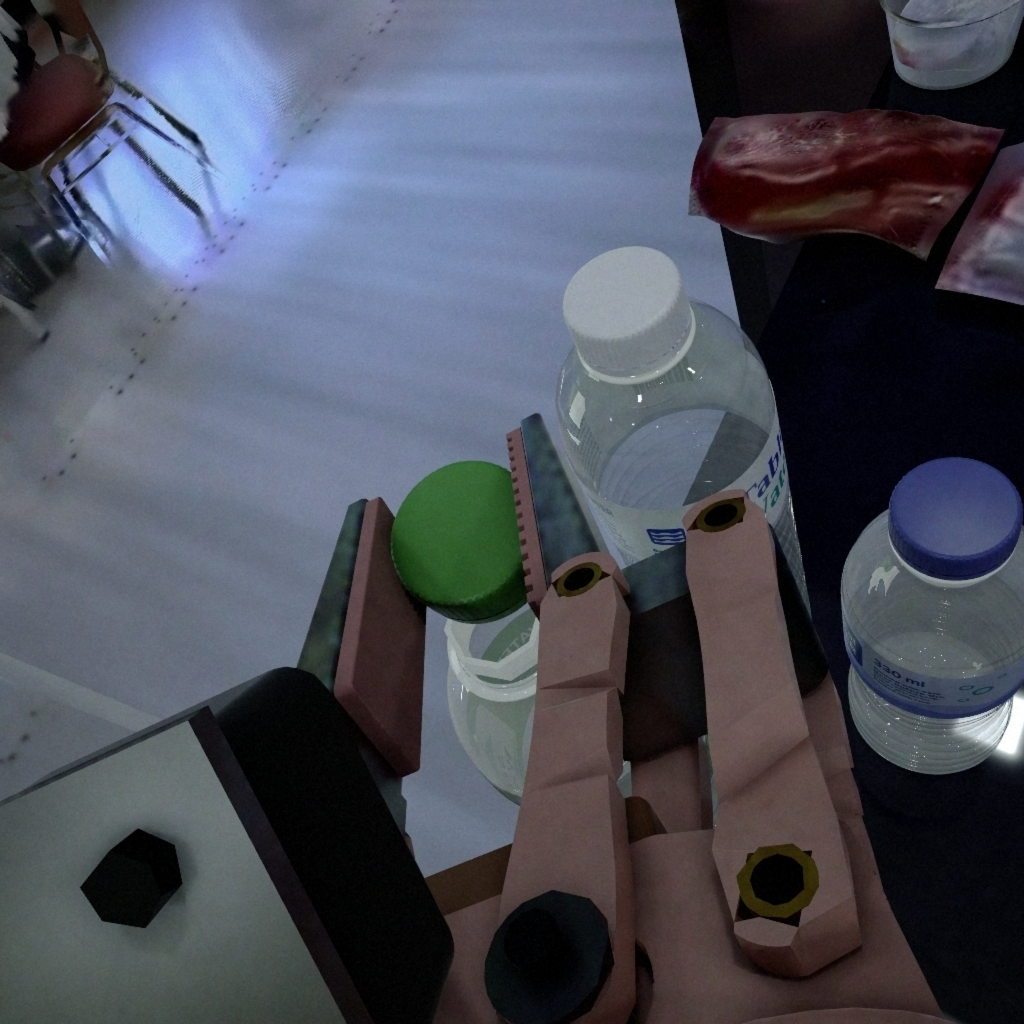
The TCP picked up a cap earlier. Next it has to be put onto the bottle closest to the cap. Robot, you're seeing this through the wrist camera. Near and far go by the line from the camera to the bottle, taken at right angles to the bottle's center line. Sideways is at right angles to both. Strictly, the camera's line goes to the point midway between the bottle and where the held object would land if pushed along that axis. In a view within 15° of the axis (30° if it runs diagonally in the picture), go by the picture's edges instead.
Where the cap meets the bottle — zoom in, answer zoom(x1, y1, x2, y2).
zoom(380, 440, 690, 750)
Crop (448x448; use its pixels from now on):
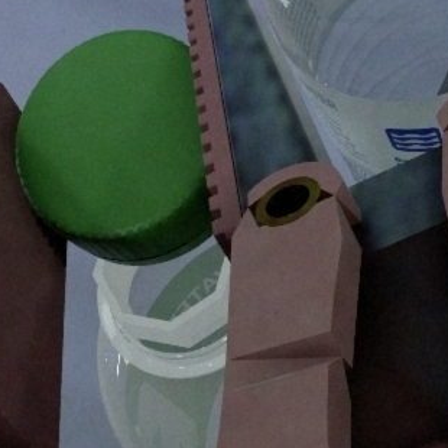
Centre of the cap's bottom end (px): (147, 159)
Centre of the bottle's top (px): (164, 257)
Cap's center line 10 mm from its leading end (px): (118, 134)
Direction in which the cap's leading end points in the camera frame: [0.34, 0.36, 0.87]
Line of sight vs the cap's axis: 29.3°

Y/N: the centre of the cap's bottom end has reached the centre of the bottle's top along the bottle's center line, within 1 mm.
No
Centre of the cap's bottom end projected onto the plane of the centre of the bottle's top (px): (218, 242)

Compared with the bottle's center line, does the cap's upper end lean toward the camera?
Yes

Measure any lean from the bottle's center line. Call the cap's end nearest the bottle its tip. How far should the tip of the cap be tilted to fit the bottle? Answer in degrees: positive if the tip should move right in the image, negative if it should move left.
-4.5°
